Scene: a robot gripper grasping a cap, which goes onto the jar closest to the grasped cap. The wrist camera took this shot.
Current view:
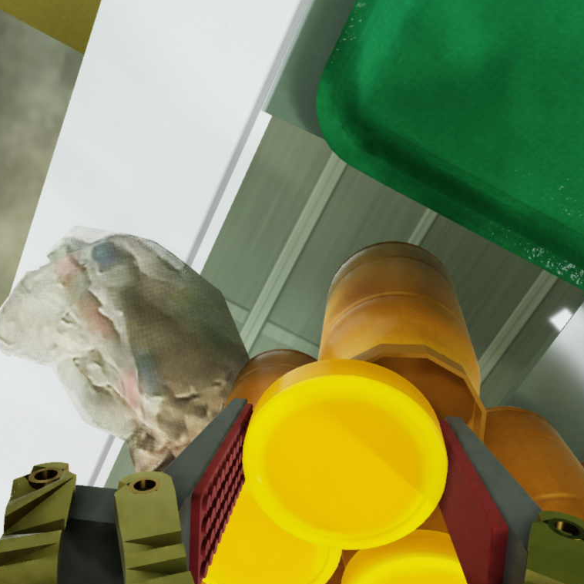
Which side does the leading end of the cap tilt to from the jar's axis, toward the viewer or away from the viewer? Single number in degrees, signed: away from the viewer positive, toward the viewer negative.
-1
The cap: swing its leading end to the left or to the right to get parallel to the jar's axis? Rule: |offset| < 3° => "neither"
neither
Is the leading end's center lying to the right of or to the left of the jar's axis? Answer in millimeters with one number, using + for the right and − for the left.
-18.3
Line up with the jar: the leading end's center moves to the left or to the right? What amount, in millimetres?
Right, 18.3 mm
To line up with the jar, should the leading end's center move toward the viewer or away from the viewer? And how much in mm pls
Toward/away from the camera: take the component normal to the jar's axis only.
Toward, 0.5 mm
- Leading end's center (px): x=343, y=447
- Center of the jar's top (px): x=401, y=427
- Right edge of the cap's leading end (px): x=442, y=442
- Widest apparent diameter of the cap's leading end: 195 px
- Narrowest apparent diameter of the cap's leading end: 164 px
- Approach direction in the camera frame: [0.10, -0.29, 0.95]
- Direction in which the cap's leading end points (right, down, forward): [0.11, -0.30, 0.95]
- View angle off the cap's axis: 36°
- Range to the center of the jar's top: 15.5 cm
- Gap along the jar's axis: 7.8 mm
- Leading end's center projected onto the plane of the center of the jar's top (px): x=343, y=432
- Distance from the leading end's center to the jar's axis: 18.3 mm
